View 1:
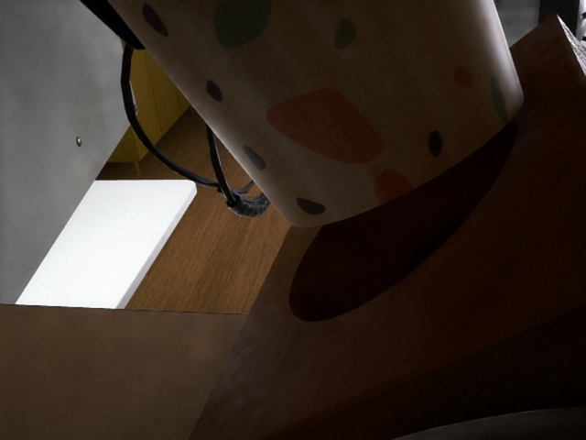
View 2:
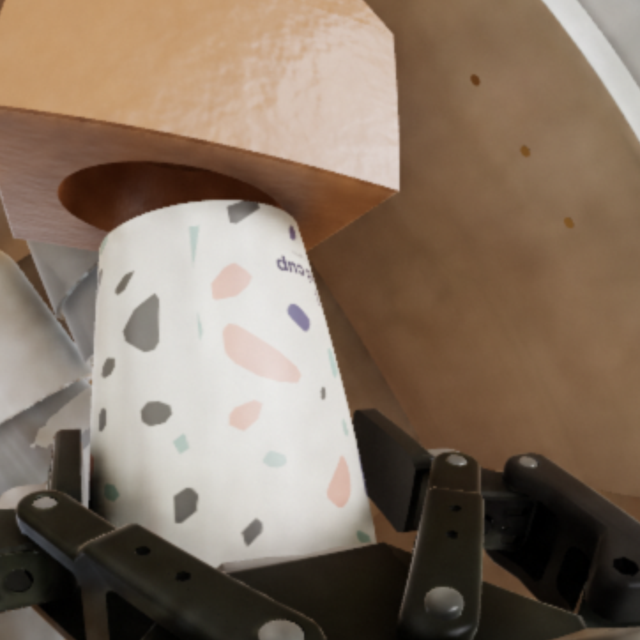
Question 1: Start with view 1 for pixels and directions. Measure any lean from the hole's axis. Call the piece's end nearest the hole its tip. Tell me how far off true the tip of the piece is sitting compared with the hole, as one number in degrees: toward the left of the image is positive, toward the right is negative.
14°

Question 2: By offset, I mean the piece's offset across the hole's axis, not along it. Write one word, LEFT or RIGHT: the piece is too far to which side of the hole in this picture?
RIGHT

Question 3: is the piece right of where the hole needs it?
yes

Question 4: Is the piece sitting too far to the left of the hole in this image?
No

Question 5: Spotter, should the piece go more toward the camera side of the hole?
No

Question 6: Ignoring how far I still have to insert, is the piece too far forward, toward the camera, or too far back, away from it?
It's too far forward.

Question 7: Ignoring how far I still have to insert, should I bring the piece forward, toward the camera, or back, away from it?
I should bring it back.
